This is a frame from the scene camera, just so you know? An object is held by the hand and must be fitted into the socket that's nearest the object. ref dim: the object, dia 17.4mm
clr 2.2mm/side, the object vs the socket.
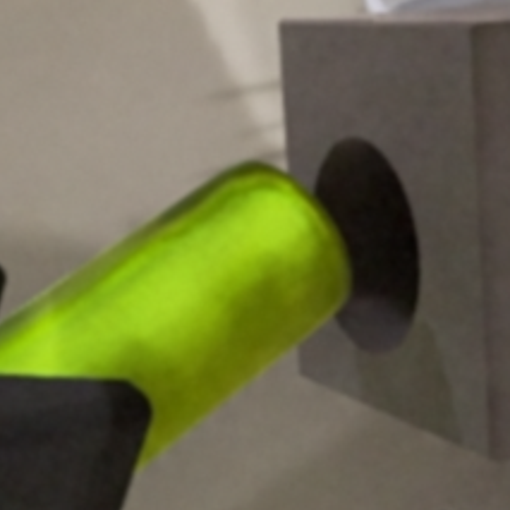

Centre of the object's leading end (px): (294, 230)
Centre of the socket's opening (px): (362, 245)
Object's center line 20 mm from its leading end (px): (130, 352)
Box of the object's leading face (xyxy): [234, 154, 357, 304]
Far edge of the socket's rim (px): (313, 252)
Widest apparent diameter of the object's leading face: 177 px
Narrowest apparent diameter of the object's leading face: 79 px
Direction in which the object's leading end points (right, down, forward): [0.66, -0.50, 0.56]
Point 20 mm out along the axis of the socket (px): (172, 276)
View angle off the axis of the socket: 61.7°
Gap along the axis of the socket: 7.4 mm
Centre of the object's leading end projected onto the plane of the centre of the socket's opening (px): (362, 220)
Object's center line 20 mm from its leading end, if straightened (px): (92, 261)
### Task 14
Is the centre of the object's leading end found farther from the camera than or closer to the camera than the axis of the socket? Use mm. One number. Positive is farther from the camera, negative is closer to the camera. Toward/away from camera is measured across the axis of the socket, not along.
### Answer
-0.6
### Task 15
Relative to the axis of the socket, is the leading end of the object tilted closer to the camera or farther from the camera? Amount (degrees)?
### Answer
Farther, 3.3°
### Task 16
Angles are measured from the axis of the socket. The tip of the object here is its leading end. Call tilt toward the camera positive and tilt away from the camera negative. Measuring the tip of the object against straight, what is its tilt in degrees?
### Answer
-3.3°
